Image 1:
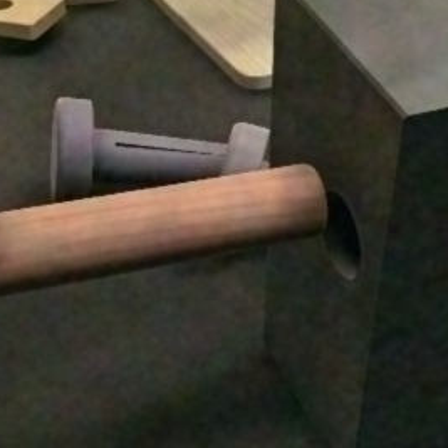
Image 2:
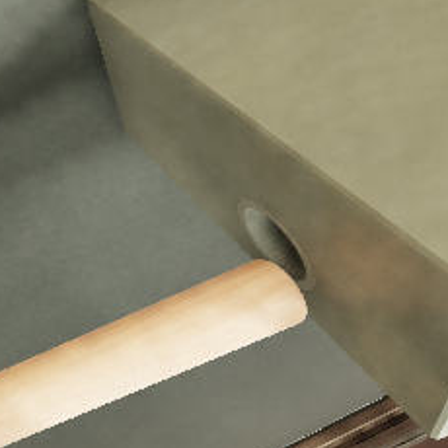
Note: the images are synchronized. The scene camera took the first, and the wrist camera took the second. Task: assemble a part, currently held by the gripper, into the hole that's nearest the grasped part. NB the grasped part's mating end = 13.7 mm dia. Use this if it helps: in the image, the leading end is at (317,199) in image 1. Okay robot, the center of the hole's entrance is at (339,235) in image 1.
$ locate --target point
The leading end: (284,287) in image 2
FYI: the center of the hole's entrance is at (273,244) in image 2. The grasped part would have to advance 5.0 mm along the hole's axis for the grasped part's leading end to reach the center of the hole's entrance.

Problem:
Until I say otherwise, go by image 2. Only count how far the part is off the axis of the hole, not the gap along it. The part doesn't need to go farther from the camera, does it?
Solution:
Yes, it does.

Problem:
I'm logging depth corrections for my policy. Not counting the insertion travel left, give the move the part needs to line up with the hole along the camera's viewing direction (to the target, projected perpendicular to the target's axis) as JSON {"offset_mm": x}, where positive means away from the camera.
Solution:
{"offset_mm": 4.9}

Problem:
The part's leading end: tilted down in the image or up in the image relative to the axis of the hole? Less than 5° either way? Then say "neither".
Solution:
neither

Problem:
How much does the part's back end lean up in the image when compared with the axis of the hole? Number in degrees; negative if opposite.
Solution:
1.5

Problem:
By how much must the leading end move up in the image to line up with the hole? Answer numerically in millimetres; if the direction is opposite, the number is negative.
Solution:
8.2

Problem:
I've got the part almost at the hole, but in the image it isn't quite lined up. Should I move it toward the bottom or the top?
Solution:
top

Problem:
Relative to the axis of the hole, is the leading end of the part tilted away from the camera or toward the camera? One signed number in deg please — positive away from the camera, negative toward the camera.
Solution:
4.1

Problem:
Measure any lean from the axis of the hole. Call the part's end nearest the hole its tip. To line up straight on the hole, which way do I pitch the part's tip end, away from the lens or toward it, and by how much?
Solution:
Toward the lens, 4.1°
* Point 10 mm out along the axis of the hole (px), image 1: (292,247)
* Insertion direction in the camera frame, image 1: [0.89, -0.27, 0.37]
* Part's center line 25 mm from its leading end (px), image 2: (163,339)
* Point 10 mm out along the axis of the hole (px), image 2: (227,266)
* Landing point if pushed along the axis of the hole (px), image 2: (309,275)
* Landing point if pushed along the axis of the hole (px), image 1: (341,193)

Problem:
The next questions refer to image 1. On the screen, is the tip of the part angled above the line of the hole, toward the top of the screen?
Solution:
No

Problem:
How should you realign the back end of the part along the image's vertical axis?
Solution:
Tilt it down

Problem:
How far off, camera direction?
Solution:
5.8 mm too close to the camera.

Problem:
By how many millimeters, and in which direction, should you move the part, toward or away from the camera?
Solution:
5.8 mm away from the camera
